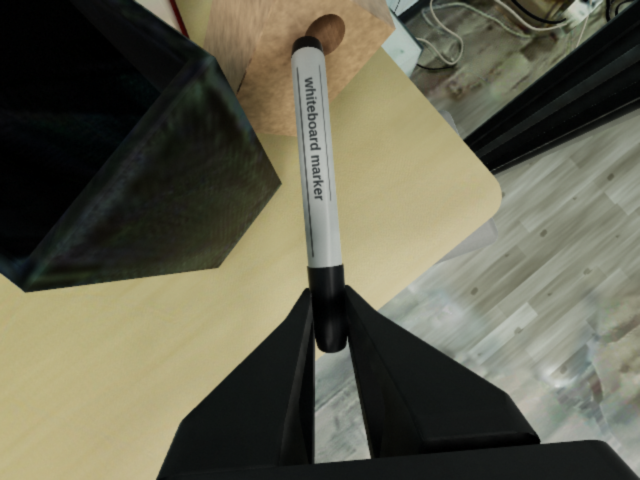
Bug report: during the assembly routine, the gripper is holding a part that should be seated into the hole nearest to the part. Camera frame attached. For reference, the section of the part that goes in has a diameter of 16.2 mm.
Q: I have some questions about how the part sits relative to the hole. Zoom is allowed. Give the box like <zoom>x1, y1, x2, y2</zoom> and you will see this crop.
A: <zoom>210, 0, 420, 210</zoom>
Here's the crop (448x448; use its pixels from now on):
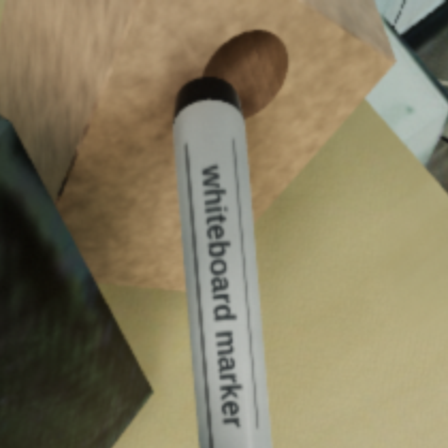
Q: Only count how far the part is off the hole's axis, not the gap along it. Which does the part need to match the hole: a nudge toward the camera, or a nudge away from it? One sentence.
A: It needs a nudge away from the camera.
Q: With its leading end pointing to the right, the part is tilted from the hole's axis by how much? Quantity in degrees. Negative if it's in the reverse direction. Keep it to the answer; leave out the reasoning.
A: 13
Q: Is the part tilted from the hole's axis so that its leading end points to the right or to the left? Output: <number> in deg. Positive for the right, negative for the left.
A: 13
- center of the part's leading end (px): (206, 101)
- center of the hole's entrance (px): (244, 79)
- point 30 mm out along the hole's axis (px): (285, 200)
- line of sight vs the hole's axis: 48°
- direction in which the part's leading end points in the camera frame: [-0.08, -1.00, 0.00]
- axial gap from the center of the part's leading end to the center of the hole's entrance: 3.0 mm
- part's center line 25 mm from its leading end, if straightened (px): (240, 203)
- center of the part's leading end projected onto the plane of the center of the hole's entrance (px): (202, 89)
